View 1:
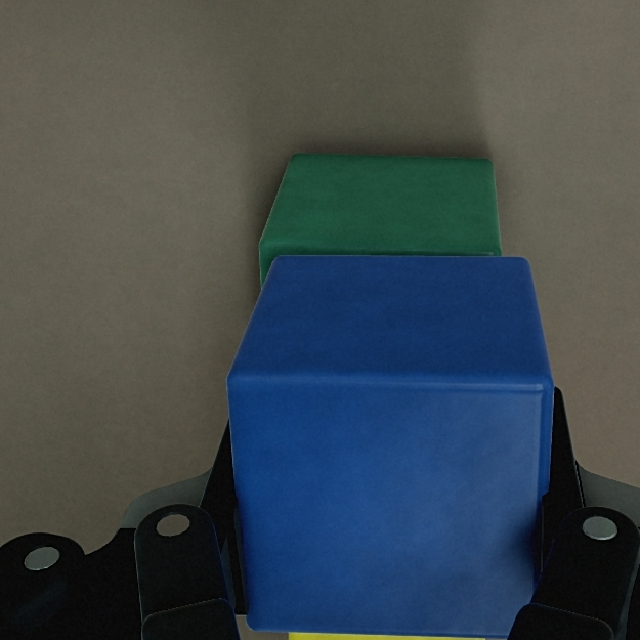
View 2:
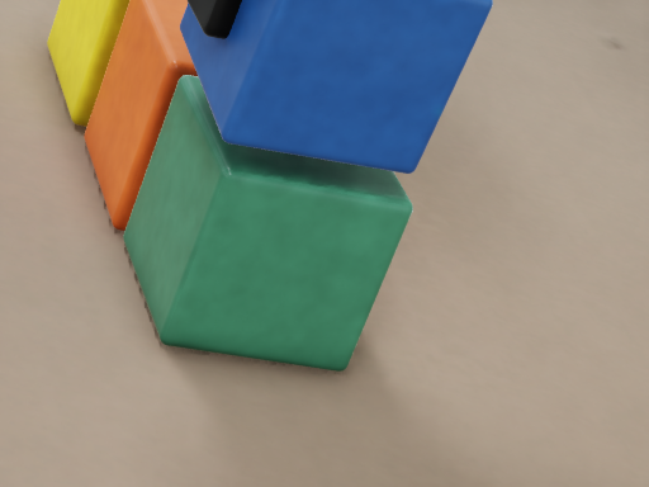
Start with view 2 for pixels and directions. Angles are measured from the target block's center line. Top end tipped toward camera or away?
toward
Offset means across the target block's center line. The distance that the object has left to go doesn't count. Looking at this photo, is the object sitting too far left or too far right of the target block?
It's sitting too far left.
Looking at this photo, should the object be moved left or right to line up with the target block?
It should be moved right.
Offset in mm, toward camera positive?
4.8 mm
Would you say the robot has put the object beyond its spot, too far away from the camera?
No
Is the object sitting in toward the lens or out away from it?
in
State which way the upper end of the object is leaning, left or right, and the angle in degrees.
Right, 2.0 degrees
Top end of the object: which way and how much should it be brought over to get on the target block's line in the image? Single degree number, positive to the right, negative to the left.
-2.0°
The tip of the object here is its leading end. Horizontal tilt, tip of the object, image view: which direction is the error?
Left
